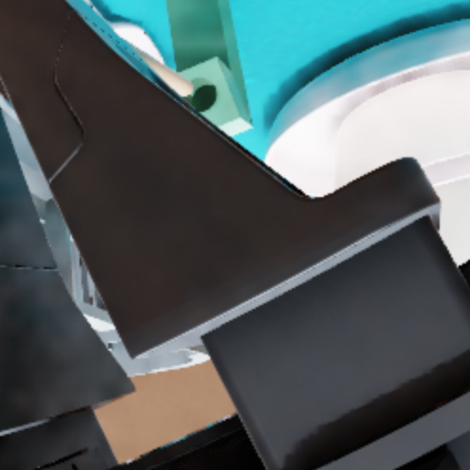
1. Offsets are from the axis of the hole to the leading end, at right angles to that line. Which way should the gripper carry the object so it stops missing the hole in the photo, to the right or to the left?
It should carry it to the right.
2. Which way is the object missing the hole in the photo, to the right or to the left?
It's missing it to the left.
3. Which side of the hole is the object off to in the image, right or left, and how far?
Left, 1.9 mm
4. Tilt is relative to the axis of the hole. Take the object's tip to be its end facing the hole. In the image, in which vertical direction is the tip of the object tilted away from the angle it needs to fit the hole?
Up
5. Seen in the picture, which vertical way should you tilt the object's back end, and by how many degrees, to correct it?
Up, 2°
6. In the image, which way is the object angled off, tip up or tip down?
Tip up
